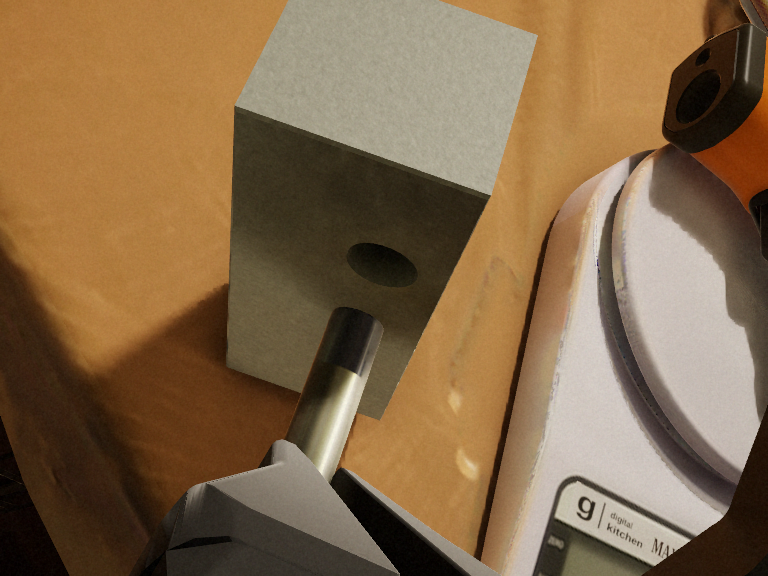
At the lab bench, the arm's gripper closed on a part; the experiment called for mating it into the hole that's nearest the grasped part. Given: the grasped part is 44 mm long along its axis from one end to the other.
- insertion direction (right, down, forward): [0.28, -0.82, 0.50]
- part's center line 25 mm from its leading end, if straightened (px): (316, 436)
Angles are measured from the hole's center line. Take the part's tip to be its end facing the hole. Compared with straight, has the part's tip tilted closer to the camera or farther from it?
Closer to the camera.
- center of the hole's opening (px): (381, 265)
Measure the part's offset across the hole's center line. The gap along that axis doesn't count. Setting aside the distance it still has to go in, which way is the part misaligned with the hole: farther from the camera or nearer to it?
Farther
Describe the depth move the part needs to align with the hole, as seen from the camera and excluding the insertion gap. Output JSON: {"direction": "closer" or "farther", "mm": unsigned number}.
{"direction": "closer", "mm": 2.7}
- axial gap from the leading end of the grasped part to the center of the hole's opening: 10.1 mm
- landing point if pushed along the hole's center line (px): (375, 271)
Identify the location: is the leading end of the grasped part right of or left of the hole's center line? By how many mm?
left, 0.8 mm
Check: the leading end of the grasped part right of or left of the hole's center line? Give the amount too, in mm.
left, 0.8 mm
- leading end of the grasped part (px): (360, 315)
